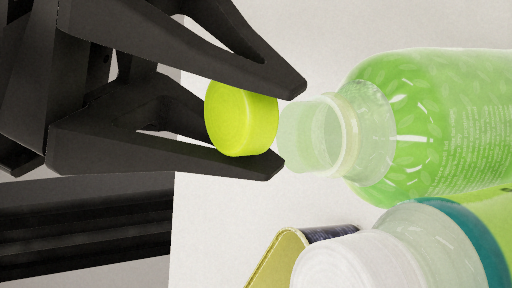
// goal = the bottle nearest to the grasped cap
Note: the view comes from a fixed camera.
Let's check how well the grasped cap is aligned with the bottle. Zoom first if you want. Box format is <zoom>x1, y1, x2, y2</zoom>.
<zoom>180, 30, 380, 230</zoom>
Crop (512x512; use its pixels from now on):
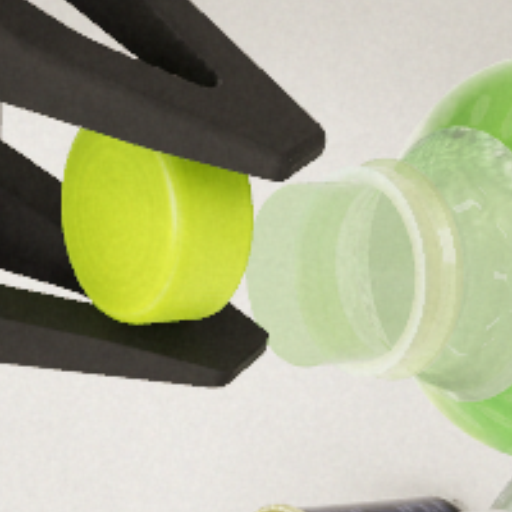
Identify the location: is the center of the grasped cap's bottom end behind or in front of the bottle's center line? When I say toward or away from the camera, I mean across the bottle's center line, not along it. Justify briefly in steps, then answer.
Leading end at (187, 208), bottle at (298, 275)
Gap along the axis ≈ 14.7 mm
Pushed straight on, it lands at (275, 203)
Its miss has a component of 17.9 px away from the viewer
Scale that way ≈ 4.21 px/mm
Offset = 17.9 / 4.21 = 4.3 mm
Answer: behind
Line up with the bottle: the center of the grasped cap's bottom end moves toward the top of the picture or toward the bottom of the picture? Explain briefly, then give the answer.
Leading end at (187, 208), bottle at (298, 275)
Gap along the axis ≈ 14.7 mm
Pushed straight on, it lands at (275, 203)
Its miss has a component of 73.5 px toward the top of the picture
Scale that way ≈ 7.17 px/mm
Offset = 73.5 / 7.17 = 10.3 mm
Answer: down
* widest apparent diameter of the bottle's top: 185 px
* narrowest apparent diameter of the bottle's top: 109 px
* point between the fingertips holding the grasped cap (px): (278, 264)
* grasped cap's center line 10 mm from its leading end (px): (125, 213)
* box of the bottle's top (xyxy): [245, 183, 355, 367]
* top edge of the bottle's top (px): (291, 181)
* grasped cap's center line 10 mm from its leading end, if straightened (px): (124, 211)
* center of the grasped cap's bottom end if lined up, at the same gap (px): (209, 282)
